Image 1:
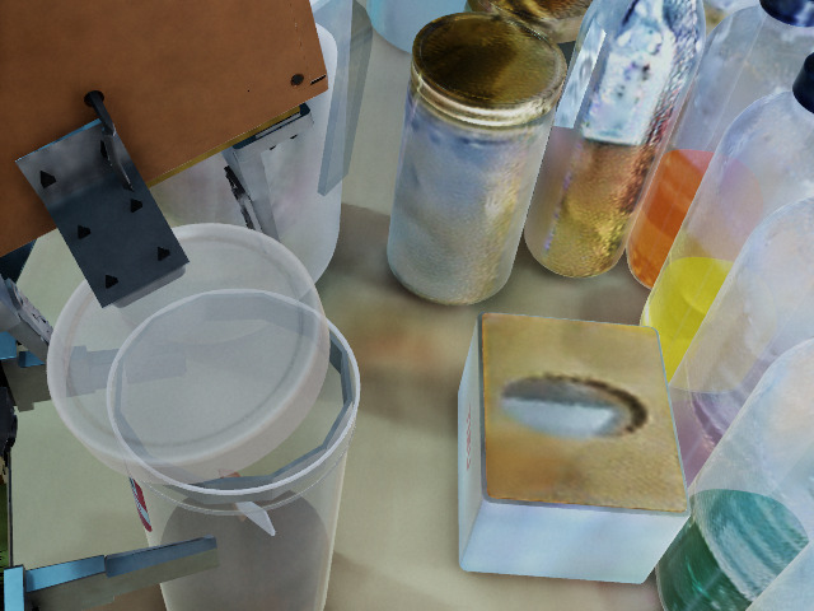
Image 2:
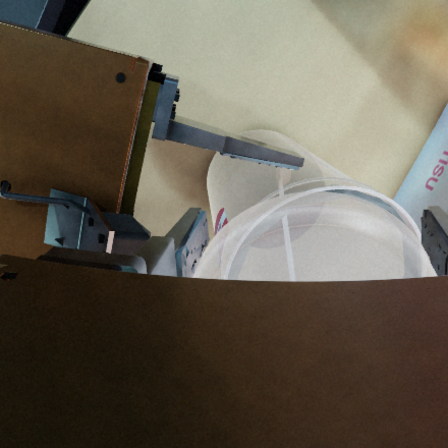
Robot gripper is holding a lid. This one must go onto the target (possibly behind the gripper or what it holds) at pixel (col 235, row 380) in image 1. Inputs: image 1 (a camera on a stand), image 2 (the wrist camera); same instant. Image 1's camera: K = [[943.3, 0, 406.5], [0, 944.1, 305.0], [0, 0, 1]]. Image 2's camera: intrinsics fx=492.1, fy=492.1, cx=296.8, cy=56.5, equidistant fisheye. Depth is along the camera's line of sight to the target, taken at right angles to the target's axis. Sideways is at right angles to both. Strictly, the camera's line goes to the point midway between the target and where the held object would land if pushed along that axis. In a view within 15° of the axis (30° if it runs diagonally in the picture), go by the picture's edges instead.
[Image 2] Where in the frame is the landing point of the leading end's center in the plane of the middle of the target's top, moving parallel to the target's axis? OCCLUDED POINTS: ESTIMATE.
(303, 286)
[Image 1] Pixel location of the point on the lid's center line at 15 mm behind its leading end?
(184, 336)
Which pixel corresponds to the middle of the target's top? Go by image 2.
(331, 289)
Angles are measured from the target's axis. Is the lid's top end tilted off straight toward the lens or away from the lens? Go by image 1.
Toward the lens, 5 degrees.
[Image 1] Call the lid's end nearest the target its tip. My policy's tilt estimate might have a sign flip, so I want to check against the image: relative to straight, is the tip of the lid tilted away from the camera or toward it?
The tip is tilted away from the camera.
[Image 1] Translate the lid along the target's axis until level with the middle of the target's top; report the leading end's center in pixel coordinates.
(200, 385)
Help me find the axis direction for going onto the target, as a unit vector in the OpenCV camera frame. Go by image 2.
[-0.24, -0.01, 0.97]
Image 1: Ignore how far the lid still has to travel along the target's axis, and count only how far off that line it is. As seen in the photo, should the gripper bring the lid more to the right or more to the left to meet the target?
It should bring it more to the right.
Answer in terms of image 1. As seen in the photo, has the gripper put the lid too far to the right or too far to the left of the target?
It has put it too far to the left.
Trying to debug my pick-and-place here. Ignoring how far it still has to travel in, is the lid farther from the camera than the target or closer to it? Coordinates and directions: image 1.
Closer
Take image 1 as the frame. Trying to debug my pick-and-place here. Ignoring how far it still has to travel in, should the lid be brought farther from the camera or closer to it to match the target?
Farther
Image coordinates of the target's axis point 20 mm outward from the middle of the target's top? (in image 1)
(233, 348)
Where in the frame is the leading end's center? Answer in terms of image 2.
(314, 304)
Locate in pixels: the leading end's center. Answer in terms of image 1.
(197, 357)
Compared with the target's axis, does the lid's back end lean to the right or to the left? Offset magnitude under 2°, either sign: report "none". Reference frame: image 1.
left
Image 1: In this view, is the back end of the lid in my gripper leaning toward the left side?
Yes
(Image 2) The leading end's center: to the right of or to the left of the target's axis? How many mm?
left, 9.6 mm
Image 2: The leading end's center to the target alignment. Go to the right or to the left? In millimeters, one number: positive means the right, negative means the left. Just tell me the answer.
9.6
